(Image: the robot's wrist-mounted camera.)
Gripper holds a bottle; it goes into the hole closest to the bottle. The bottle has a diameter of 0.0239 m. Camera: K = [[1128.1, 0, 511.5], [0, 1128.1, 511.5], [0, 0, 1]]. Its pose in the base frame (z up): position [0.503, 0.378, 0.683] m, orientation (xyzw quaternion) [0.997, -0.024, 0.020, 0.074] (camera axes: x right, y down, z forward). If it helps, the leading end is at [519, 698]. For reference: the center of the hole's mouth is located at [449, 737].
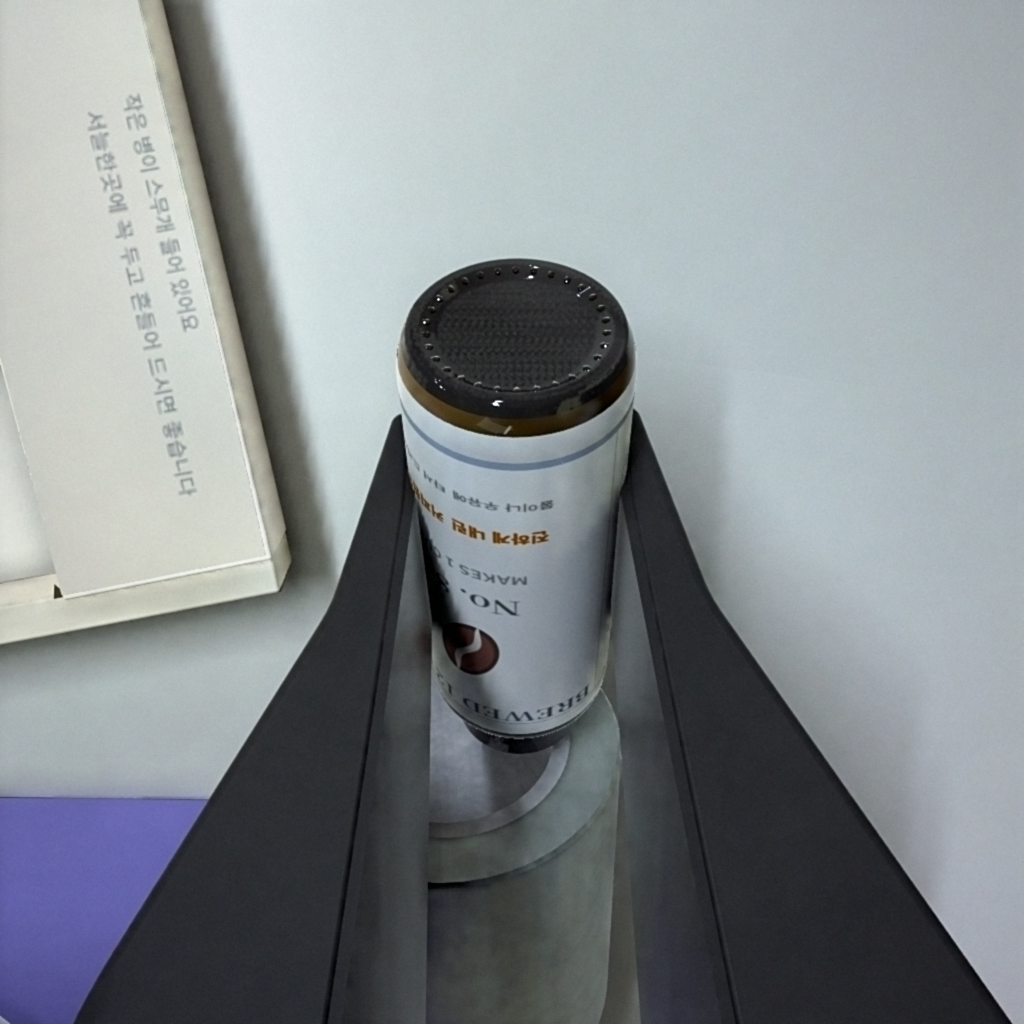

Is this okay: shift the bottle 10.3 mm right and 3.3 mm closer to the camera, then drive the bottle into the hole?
No. That move goes the wrong way. Swing the bottle's rear end 13 degrees farther from the camera, pivoting on its leading end. Shift the bottle 10.3 mm left and 3.3 mm closer to the camera. Then push it straight in.
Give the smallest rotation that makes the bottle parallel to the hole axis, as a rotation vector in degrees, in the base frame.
[-13, 0, 0]
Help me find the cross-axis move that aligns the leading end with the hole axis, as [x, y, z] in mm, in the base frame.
[-10.3, -1.6, 2.8]
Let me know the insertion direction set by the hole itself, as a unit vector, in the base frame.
[0.00, -0.88, -0.48]
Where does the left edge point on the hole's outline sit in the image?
[346, 743]
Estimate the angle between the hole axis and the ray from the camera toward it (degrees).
42 degrees
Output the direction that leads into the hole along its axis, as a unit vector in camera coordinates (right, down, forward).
[0.02, 0.80, 0.61]
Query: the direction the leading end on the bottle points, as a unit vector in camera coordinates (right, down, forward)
[0.01, 0.64, 0.77]
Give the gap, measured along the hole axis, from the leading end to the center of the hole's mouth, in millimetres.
3.8 mm
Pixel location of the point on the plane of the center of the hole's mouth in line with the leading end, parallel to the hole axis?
[519, 716]
